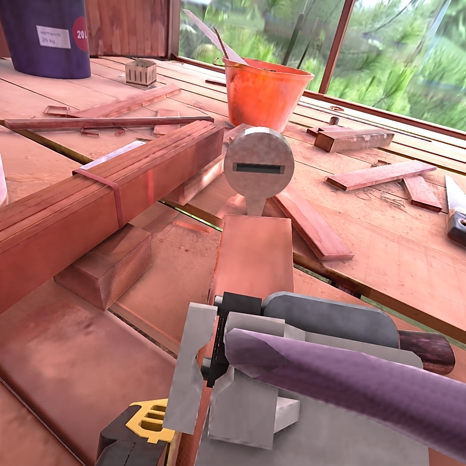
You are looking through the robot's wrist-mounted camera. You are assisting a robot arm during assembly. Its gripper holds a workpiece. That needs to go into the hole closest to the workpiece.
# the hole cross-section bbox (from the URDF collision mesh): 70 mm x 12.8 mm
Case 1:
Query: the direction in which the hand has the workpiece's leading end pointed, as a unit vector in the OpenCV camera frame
[0.10, -0.65, 0.75]

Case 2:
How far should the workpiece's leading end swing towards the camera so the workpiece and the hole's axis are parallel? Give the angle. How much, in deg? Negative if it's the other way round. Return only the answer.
-5

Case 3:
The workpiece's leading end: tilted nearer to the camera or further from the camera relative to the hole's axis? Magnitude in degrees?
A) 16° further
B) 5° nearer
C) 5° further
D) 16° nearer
B

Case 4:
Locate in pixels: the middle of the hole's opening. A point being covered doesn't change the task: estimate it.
(258, 168)

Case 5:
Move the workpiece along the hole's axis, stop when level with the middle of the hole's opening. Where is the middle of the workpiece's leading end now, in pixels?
(258, 162)

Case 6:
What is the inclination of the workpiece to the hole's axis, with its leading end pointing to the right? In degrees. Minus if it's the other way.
1

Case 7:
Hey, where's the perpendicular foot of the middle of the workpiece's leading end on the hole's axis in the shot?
(257, 227)

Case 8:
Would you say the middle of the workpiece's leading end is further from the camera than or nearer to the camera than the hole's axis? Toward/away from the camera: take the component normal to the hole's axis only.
nearer

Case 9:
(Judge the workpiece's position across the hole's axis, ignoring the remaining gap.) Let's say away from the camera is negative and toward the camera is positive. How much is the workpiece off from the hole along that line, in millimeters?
+10.0 mm

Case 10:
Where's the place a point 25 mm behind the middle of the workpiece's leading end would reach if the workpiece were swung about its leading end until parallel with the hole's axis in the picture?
(257, 233)

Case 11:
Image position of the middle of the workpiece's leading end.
(257, 219)
